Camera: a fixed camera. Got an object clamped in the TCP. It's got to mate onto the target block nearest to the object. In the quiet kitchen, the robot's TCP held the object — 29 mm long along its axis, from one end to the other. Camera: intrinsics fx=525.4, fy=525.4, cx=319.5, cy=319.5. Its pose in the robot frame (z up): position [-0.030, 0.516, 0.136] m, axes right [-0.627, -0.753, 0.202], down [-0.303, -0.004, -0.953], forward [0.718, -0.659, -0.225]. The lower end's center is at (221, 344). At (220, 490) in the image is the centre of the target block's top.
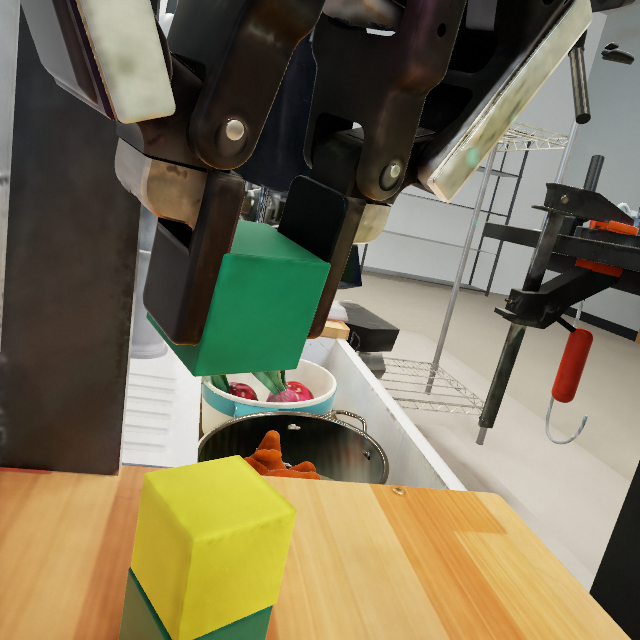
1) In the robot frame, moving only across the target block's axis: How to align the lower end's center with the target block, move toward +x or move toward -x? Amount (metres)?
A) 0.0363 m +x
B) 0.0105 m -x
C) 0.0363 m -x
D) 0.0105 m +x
B
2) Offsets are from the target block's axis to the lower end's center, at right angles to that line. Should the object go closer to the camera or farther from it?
Closer
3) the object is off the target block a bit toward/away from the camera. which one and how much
away, 8.5 mm
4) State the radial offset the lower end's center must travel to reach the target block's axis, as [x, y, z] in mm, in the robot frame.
[-10.5, -0.5, 0.0]
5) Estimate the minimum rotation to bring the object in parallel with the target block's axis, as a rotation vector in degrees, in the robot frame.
[0, 9, 0]
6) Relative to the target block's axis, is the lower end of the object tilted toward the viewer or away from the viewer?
away
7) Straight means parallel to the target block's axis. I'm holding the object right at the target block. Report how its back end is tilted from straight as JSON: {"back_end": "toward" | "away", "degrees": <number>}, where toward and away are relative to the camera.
{"back_end": "toward", "degrees": 7.9}
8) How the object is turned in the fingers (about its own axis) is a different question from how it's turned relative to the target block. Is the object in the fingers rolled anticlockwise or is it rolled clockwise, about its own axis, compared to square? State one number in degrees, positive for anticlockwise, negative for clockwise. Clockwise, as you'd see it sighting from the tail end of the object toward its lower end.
-0.1
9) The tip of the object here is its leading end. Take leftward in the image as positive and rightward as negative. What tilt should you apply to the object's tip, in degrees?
-5.1°
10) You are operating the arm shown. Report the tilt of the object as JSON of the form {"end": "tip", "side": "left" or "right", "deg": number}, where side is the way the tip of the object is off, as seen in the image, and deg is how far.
{"end": "tip", "side": "left", "deg": 5.1}
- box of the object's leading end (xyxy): [144, 318, 297, 378]
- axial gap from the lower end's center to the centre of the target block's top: 0.0362 m
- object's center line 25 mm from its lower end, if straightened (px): (237, 248)
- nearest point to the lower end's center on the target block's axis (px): (244, 358)
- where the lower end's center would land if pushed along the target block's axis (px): (199, 470)
